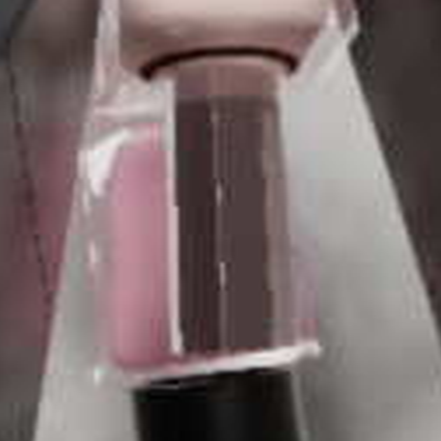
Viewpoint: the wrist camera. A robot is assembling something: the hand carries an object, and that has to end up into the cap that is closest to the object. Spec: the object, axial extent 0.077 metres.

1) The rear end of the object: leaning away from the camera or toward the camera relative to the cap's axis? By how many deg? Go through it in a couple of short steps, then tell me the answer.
Leading end at (233, 350)
30 mm back along its center line: (221, 88)
If it were straight, that would be at (197, 90)
The difference has a component of 0.1 px away from the camera
At about 2.28 px/mm, that's 0.1 / 2.28 = 0.0 mm
Its rear end leans asin(0.0 / 30) = 0° that way
Answer: 0°
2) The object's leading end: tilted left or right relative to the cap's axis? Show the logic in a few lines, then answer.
Leading end at (233, 350)
30 mm back along its center line: (221, 88)
If it were straight, that would be at (197, 90)
The difference has a component of 24.1 px right
At about 8.9 px/mm, that's 24.1 / 8.9 = 2.7 mm
Its rear end leans asin(2.7 / 30) = 5° that way, so its leading end points left
Answer: left
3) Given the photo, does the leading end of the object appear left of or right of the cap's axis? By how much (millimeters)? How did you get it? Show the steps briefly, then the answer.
Leading end at (233, 350), cap at (211, 376)
Gap along the axis ≈ 2.5 mm
Pushed straight in, it lands at (236, 373)
Its miss has a component of 24.9 px right
Scale that way ≈ 9.85 px/mm
Offset = 24.9 / 9.85 = 2.5 mm
Answer: 2.5 mm right
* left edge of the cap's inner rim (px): (141, 384)
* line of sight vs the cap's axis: 86°
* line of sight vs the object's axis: 88°
